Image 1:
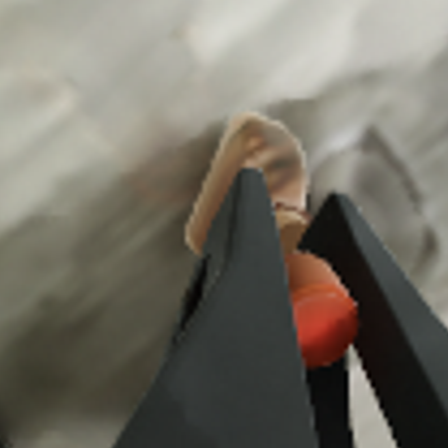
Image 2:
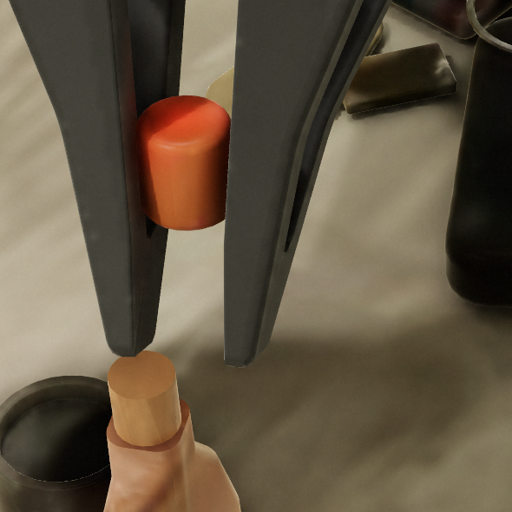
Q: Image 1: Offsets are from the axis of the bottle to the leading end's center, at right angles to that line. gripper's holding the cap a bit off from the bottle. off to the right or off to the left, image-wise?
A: to the left
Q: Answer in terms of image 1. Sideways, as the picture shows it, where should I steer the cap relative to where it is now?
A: Further right
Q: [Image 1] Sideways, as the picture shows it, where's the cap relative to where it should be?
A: Too far left
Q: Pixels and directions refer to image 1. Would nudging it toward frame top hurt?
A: Yes
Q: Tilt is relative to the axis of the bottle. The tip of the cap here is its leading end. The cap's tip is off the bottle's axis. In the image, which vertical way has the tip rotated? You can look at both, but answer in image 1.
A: Up
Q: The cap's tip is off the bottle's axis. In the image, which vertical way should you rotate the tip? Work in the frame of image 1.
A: Down
